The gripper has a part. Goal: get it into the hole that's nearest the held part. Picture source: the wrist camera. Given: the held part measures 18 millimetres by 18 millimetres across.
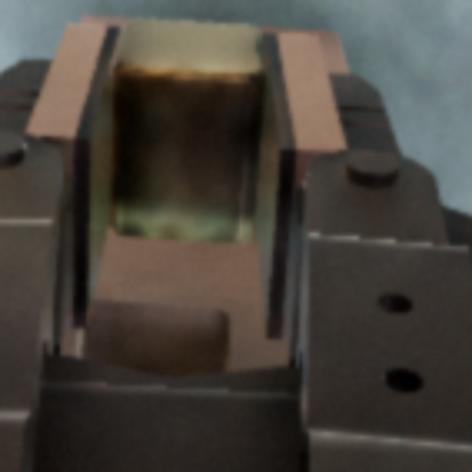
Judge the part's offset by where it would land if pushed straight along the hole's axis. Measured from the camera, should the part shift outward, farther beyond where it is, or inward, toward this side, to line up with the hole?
Outward
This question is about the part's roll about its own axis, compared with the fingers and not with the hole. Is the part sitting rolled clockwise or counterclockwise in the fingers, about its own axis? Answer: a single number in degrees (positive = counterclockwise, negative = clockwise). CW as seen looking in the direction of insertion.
-1
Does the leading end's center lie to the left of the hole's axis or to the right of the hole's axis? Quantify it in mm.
right, 2.7 mm
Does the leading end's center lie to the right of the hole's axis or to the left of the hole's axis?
right
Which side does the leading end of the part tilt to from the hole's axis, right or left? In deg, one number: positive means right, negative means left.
1
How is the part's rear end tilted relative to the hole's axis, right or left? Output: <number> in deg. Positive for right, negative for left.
-1
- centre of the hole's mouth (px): (153, 344)
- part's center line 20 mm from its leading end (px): (191, 66)
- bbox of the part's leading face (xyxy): [107, 173, 253, 248]
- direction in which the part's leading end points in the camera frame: [-0.04, 0.92, 0.38]
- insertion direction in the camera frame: [-0.06, 0.93, 0.36]
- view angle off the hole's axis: 57°
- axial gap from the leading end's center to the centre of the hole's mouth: 22.5 mm
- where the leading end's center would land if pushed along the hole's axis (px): (172, 356)
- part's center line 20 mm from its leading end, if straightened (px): (193, 65)
